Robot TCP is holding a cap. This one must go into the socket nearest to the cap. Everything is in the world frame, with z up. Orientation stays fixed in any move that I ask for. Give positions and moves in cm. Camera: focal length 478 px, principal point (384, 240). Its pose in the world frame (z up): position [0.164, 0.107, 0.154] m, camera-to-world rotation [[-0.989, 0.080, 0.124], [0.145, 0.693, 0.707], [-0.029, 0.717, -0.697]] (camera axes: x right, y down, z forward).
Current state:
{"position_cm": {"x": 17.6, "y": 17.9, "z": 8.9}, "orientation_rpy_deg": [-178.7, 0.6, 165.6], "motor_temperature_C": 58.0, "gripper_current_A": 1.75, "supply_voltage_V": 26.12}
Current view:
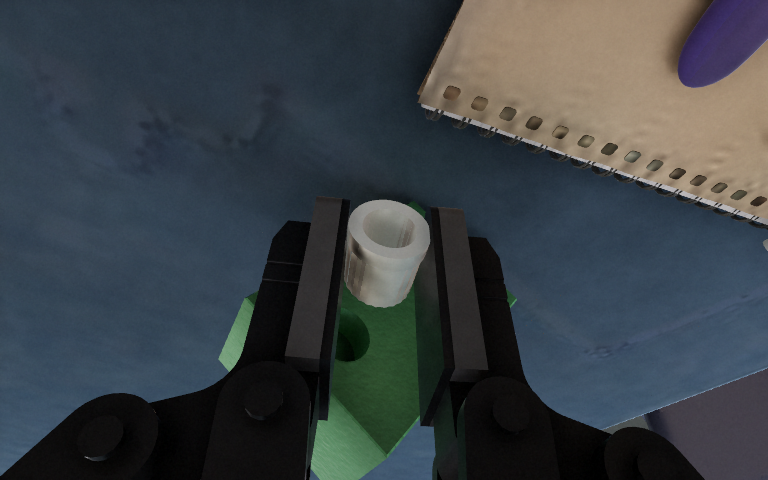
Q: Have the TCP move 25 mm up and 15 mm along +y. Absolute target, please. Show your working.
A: Now at {"x": 17.6, "y": 17.9, "z": 8.9}
Move by {"x": 0.0, "y": 1.5, "z": 2.5}
x: 17.6 + 0.0 = 17.6
y: 17.9 + 1.5 = 19.4
z: 8.9 + 2.5 = 11.4
Final answer: {"x": 17.6, "y": 19.4, "z": 11.4}

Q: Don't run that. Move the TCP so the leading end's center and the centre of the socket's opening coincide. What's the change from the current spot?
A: {"x": 1.3, "y": 2.5, "z": -0.5}
